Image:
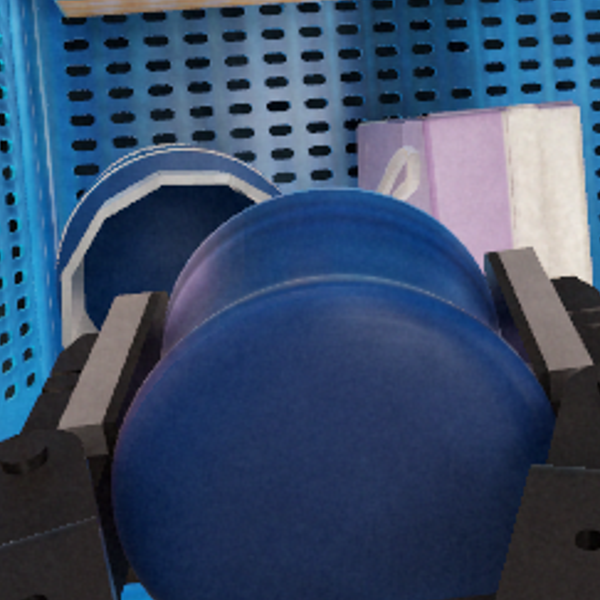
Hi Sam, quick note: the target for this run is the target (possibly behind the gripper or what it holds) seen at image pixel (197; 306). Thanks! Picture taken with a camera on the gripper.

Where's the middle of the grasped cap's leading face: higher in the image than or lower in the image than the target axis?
lower
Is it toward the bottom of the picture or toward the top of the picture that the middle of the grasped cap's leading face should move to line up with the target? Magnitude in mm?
up, 3.7 mm
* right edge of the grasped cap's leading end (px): (496, 349)
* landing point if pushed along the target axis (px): (315, 327)
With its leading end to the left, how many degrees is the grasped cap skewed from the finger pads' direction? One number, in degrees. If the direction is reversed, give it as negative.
2
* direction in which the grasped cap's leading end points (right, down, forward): [-0.06, -0.32, 0.95]
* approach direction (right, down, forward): [-0.21, -0.03, 0.98]
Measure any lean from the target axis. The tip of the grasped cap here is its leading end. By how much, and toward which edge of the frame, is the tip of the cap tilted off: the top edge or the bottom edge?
17° toward the top edge
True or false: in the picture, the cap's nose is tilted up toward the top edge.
True
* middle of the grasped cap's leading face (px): (332, 344)
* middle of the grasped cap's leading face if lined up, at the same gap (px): (202, 322)
